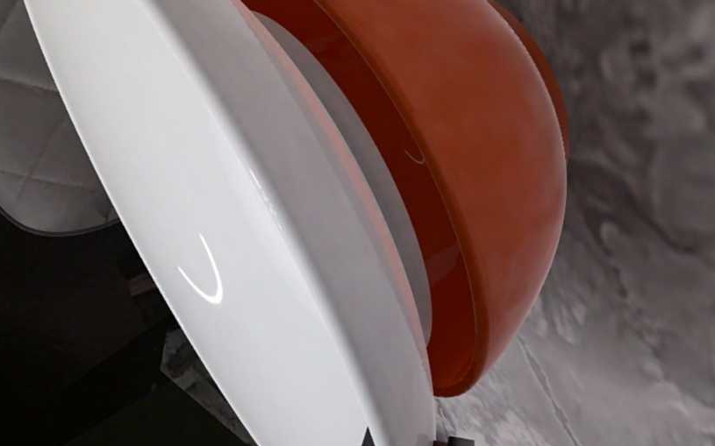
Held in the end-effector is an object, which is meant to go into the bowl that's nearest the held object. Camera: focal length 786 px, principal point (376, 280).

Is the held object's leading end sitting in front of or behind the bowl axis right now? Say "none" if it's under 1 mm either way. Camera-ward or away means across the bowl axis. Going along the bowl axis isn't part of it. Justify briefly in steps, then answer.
Leading end at (314, 198), bowl at (321, 193)
Gap along the axis ≈ 4.0 mm
Pushed straight in, it lands at (328, 190)
Its miss has a component of 7.1 px toward the viewer
Scale that way ≈ 1.44 px/mm
Offset = 7.1 / 1.44 = 4.9 mm
Answer: in front

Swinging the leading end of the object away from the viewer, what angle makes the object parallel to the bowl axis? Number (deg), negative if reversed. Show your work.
If it were straight, the object would be seen about 71° from end-on
It's seen about 71° from end-on
Its rear end leans 71 - 71 = 0°
Answer: 0
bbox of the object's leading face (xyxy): [215, 8, 432, 363]
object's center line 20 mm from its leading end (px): (238, 238)
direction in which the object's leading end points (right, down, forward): [0.81, -0.48, 0.34]
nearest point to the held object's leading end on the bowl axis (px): (307, 200)
